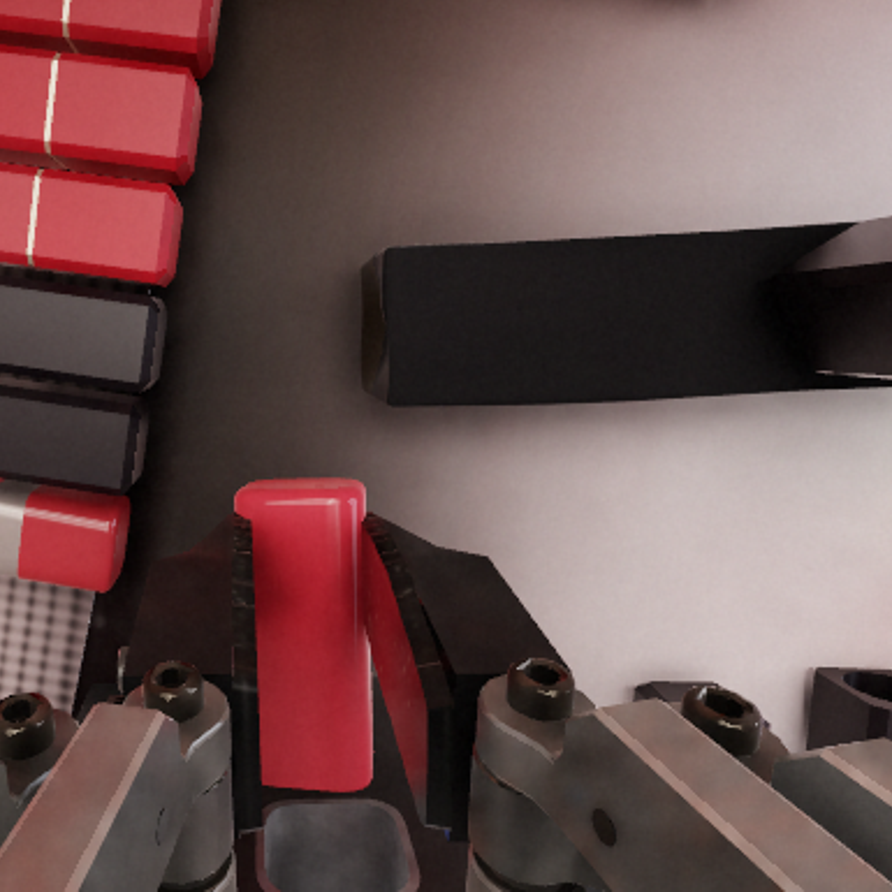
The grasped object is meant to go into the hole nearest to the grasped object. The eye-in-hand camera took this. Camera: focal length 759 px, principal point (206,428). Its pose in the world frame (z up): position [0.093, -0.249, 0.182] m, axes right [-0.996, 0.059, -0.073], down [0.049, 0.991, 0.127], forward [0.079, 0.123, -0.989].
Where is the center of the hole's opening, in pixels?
(333,845)

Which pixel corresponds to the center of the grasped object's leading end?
(309,758)

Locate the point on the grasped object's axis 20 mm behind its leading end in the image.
(306,639)

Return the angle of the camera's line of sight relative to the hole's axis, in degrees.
54

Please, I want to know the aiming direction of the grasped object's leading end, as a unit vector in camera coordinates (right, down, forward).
[0.03, 1.00, 0.02]

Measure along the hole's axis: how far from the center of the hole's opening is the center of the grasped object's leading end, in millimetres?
15.6 mm

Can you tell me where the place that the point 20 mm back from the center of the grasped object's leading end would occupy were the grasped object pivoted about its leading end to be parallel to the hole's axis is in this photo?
(304,643)

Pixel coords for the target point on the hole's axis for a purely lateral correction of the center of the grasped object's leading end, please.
(329,759)

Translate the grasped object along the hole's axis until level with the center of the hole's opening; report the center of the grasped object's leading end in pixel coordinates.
(313,844)

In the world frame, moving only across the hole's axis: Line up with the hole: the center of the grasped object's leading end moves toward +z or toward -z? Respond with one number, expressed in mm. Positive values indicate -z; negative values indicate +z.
-0.3

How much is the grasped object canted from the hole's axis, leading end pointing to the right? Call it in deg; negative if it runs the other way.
-1

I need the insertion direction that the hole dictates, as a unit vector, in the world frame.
[0.00, 1.00, 0.00]

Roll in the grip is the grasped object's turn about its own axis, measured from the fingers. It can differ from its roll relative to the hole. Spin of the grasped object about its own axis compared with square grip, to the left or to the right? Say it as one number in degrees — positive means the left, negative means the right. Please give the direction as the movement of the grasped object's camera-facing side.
+10

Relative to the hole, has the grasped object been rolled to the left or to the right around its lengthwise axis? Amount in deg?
9° left

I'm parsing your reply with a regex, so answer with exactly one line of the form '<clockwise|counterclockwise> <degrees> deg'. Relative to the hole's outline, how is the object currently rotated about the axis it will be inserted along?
clockwise 9 deg

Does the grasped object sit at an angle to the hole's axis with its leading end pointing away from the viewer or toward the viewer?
Toward

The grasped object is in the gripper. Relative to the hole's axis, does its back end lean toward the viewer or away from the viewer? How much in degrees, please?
6° away

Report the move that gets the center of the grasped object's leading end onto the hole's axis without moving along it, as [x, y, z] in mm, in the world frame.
[-3.3, 0.0, 0.3]

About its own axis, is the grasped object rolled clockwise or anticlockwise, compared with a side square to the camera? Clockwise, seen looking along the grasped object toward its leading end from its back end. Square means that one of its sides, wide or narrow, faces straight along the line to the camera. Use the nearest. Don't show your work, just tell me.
Clockwise
